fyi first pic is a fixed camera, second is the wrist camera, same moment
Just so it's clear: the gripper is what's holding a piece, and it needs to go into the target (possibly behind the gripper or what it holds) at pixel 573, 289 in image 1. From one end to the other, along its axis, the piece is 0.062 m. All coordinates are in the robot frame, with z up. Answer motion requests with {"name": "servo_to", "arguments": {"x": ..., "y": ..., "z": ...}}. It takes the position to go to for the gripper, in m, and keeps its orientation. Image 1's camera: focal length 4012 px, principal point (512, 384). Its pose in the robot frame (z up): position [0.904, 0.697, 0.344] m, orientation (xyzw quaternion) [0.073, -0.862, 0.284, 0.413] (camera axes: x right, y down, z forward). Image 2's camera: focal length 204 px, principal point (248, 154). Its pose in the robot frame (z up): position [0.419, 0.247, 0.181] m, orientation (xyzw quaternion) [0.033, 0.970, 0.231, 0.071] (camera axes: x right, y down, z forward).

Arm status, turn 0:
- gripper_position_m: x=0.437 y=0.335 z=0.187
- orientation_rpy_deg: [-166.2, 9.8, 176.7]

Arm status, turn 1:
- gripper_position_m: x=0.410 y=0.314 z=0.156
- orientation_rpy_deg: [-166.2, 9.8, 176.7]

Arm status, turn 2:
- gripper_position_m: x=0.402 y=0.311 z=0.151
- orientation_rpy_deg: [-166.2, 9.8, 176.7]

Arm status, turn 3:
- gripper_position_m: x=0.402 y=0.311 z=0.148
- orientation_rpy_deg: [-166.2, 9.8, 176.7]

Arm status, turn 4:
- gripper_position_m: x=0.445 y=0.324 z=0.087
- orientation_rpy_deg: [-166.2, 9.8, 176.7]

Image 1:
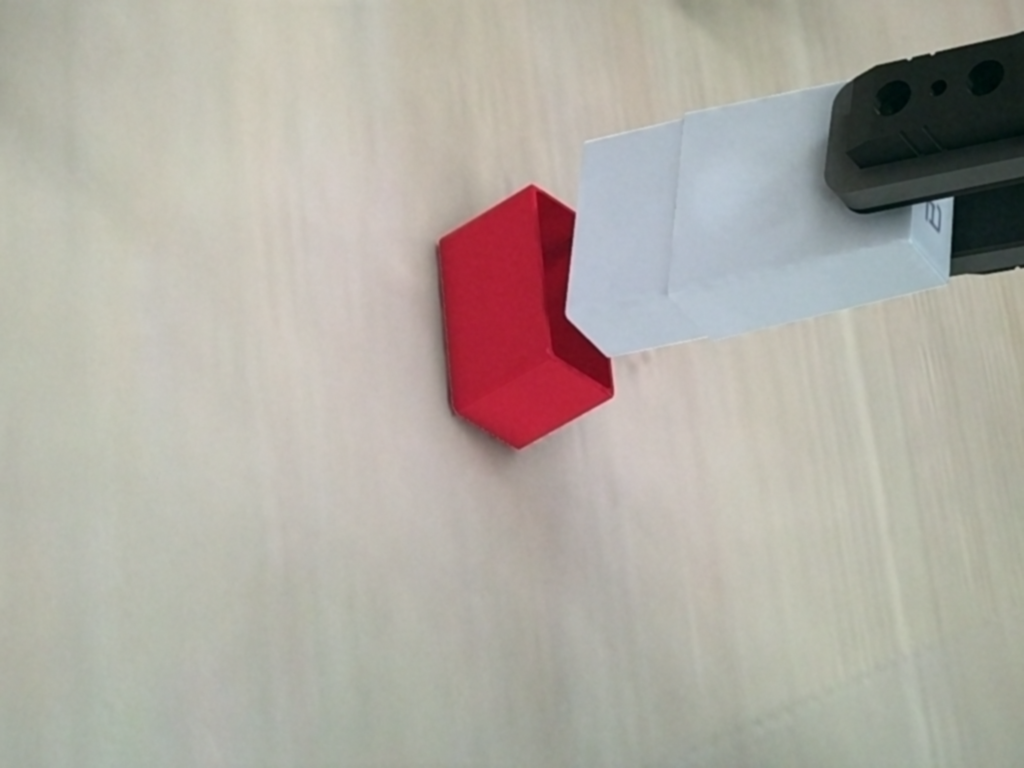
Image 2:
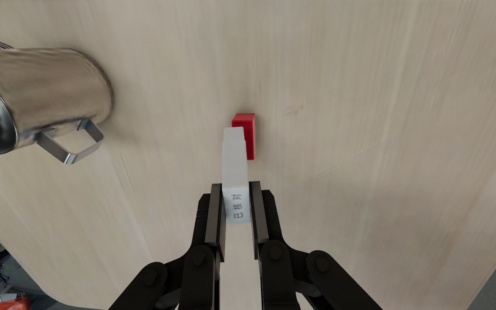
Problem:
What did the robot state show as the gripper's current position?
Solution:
x=0.445 y=0.324 z=0.087
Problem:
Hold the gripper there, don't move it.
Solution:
{"name": "servo_to", "arguments": {"x": 0.445, "y": 0.324, "z": 0.087}}
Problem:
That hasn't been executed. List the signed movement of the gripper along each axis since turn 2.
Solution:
x=0.043 y=0.013 z=-0.064
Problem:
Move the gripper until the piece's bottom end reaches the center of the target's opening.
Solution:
{"name": "servo_to", "arguments": {"x": 0.440, "y": 0.325, "z": 0.077}}
